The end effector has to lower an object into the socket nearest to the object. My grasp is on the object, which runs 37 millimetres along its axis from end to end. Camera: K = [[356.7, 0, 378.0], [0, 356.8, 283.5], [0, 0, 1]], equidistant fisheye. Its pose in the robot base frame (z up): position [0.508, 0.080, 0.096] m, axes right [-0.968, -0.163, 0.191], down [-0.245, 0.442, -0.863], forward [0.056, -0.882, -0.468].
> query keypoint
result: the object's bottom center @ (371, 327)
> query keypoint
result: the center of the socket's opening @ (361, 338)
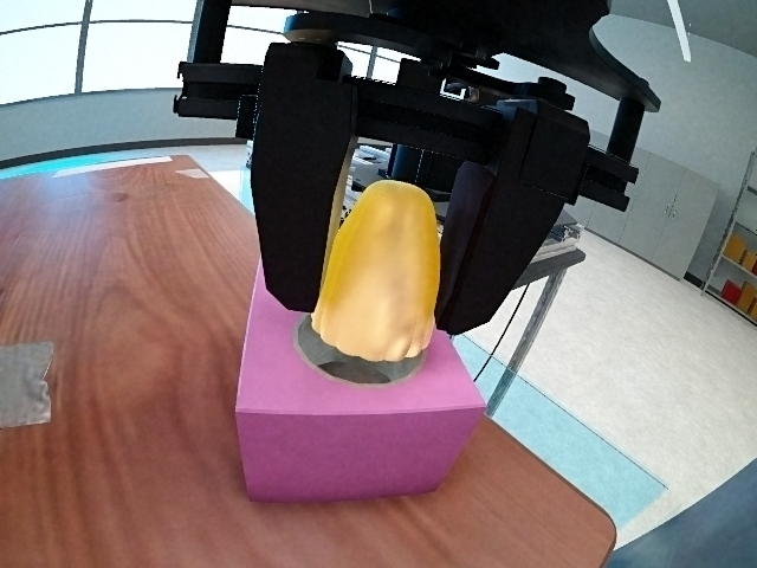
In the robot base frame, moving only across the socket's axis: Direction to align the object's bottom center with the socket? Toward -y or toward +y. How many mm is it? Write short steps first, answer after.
Move to the right ≈ -1.8 mm, along [-1.00, -0.07, 0.00]
Move further from the camera ≈ -2.3 mm, along [0.07, -1.00, 0.00]
y: -1.8 × -0.07 + -2.3 × -1.0 = 2.4 mm
So: +y, 2.4 mm

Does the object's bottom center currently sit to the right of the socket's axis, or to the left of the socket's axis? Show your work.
Bottom at (371, 327), socket at (361, 338)
Gap along the axis ≈ 2.5 mm
Pushed straight in, it lands at (369, 334)
Its miss has a component of 7.0 px to the right
Scale that way ≈ 3.89 px/mm
Offset = 7.0 / 3.89 = 1.8 mm
So: Right

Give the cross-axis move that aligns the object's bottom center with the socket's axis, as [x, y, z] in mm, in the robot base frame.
[1.6, 2.4, 0.0]

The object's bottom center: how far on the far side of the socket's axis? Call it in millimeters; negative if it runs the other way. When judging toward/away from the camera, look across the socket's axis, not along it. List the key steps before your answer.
Bottom at (371, 327), socket at (361, 338)
Gap along the axis ≈ 2.5 mm
Pushed straight in, it lands at (369, 334)
Its miss has a component of 5.4 px further from the camera
Scale that way ≈ 2.31 px/mm
Offset = 5.4 / 2.31 = 2.3 mm
So: 2.3

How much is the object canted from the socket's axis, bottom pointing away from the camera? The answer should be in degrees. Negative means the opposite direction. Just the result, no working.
-5

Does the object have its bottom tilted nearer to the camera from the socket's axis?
Yes

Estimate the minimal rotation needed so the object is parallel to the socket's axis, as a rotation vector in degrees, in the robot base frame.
[-5, 0, 0]

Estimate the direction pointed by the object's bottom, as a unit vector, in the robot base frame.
[-0.01, 0.08, -1.00]
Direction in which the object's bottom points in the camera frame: [-0.20, 0.90, 0.39]
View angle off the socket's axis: 53°
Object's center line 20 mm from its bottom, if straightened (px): (387, 256)
